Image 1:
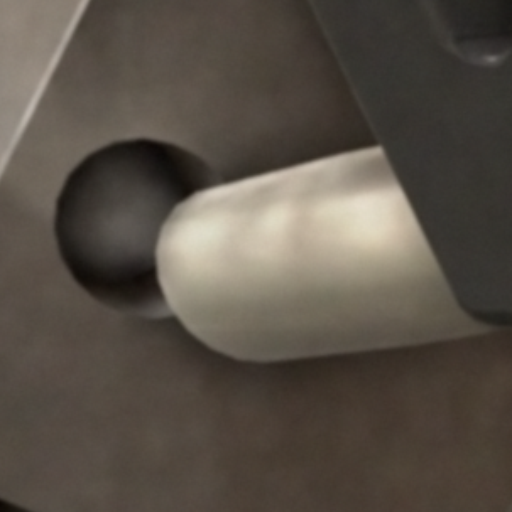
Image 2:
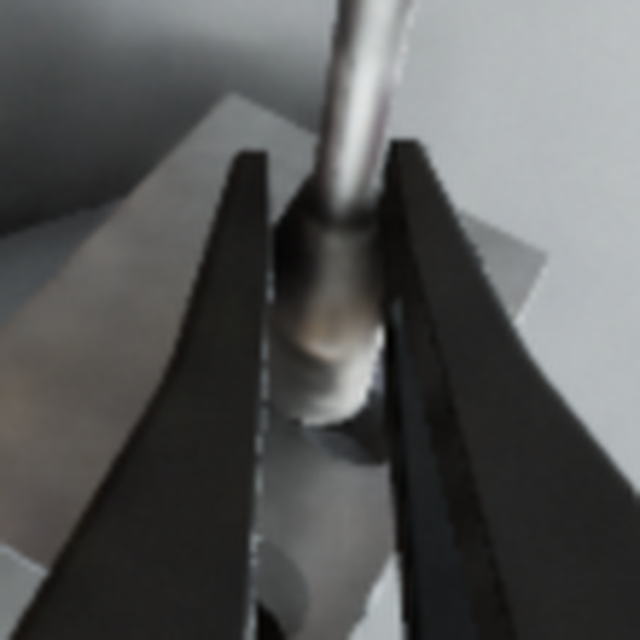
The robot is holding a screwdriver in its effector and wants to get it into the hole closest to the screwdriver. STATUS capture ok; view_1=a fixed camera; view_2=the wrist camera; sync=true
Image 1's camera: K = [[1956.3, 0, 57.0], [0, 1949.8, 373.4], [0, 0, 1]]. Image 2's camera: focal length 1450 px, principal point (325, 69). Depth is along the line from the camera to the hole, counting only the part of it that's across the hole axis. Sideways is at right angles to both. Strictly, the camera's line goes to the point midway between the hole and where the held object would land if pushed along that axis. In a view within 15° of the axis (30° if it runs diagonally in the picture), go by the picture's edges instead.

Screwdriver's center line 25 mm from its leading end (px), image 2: (324, 292)
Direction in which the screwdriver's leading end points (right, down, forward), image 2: [-0.08, 0.53, 0.84]
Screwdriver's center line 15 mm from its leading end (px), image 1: (359, 253)
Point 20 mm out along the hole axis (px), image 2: (390, 310)
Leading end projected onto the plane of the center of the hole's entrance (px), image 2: (302, 392)
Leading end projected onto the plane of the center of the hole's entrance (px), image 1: (218, 264)
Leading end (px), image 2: (308, 373)
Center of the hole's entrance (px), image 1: (148, 229)

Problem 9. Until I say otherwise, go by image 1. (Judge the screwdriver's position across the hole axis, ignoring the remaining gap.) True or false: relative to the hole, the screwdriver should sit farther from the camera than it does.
False

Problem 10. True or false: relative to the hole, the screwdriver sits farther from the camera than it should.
True

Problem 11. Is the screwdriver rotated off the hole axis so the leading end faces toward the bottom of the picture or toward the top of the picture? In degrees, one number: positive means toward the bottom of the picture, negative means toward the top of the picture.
+21.3

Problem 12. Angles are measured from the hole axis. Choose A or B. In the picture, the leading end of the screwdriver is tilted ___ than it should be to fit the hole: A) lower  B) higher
A
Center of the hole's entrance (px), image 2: (348, 418)
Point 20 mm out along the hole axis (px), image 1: (263, 297)
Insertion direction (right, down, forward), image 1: [-0.33, -0.29, 0.90]
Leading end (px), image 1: (238, 276)
